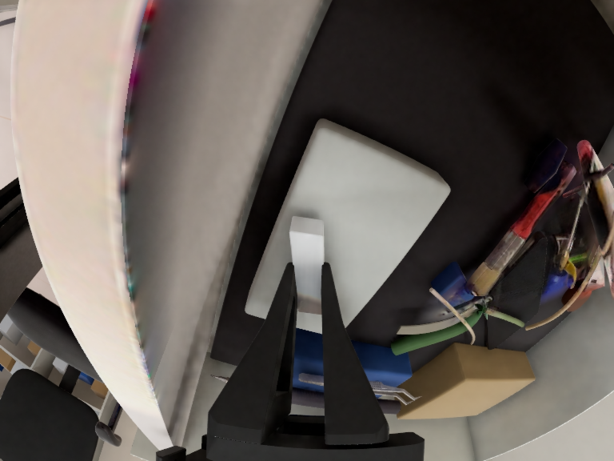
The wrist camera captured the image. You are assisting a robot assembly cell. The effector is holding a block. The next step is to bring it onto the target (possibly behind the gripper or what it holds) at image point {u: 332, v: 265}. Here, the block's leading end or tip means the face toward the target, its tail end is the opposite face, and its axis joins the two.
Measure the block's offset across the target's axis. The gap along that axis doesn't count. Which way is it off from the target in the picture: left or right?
Left

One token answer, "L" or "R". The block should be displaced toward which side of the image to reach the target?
R

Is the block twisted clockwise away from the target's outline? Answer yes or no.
No

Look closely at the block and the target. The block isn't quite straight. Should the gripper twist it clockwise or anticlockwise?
clockwise

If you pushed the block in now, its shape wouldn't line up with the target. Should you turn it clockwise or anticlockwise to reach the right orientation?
Turn it clockwise.

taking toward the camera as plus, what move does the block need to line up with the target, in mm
-7.2 mm

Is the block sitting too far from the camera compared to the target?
No
